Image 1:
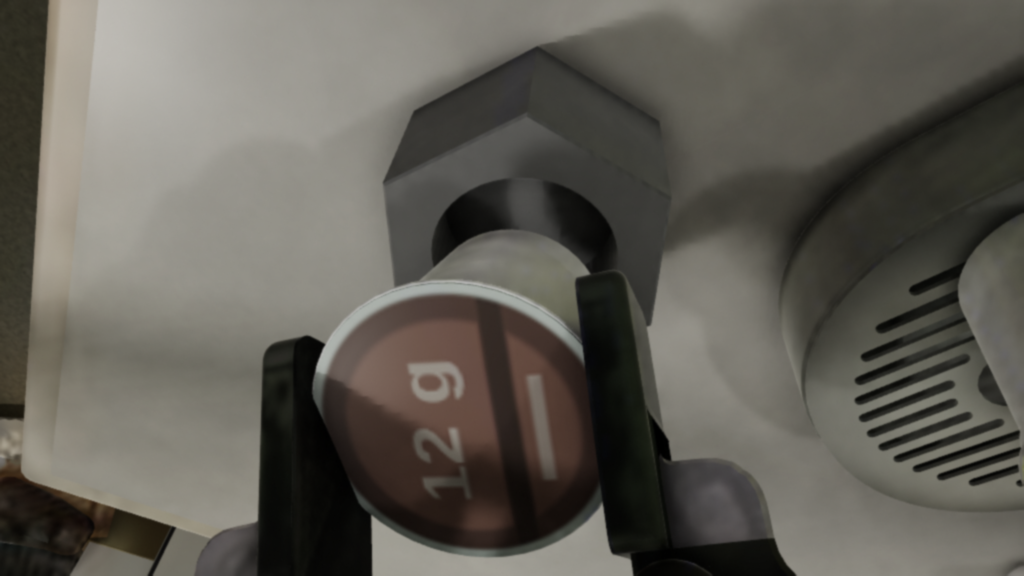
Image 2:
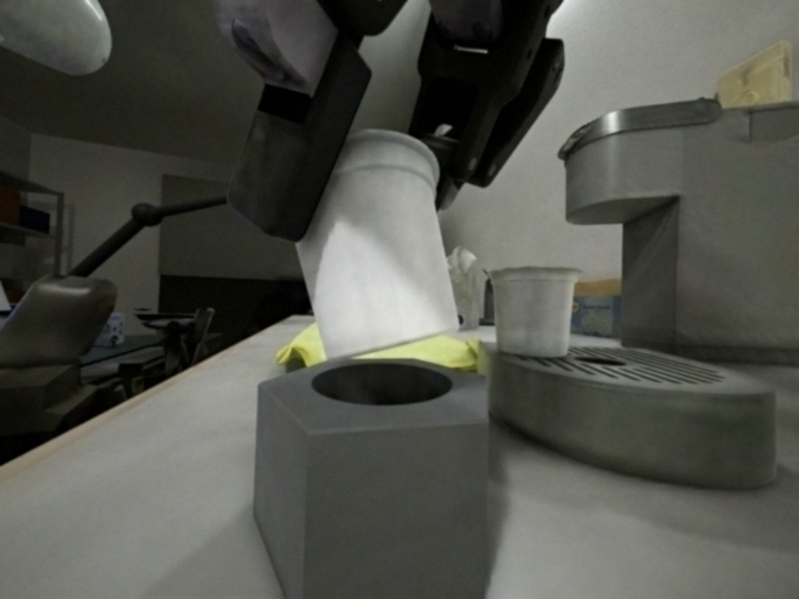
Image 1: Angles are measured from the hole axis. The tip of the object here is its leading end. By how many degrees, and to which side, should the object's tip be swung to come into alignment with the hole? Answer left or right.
8 degrees, left
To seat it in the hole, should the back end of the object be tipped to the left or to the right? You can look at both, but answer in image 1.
right
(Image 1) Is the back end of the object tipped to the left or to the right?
left
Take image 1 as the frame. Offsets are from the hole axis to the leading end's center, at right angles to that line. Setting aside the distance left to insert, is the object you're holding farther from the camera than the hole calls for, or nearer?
Farther
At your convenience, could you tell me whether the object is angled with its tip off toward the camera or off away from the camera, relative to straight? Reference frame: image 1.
Away
